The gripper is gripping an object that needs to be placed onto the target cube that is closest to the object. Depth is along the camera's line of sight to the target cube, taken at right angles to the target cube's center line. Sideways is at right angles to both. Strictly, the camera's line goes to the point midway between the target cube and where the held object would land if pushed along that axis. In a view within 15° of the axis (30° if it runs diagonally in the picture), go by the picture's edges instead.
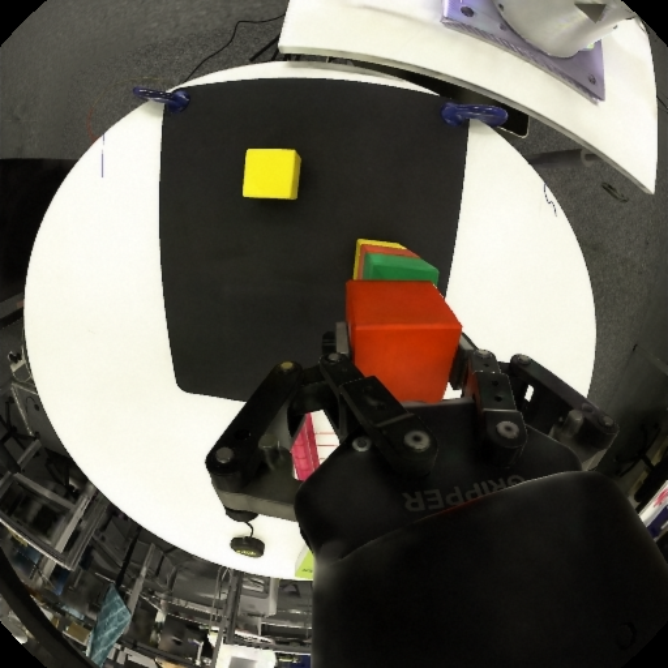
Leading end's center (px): [387, 317]
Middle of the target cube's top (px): [402, 300]
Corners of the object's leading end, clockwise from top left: [346, 279], [432, 279], [421, 350], [346, 351]
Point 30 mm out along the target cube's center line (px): [412, 315]
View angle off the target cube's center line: 22°
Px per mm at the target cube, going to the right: 1.4
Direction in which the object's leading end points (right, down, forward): [0.00, -0.55, 0.84]
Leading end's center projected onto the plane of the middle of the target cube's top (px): [379, 300]
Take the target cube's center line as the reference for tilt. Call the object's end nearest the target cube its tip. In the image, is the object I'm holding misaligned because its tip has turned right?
Yes
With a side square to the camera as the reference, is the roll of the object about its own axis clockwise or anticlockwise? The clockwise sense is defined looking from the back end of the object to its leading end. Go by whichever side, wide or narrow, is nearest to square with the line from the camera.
Clockwise
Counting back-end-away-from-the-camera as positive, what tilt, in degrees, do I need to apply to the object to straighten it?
-8 degrees
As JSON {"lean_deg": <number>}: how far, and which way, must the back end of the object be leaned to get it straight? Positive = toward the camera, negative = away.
{"lean_deg": 8}
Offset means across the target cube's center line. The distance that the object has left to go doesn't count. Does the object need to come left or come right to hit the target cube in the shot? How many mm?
Right, 13.8 mm
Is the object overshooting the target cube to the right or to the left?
left
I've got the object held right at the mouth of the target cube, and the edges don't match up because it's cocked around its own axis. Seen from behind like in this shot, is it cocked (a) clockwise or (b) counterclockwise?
b
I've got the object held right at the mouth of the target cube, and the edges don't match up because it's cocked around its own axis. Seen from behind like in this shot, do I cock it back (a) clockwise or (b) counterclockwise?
a
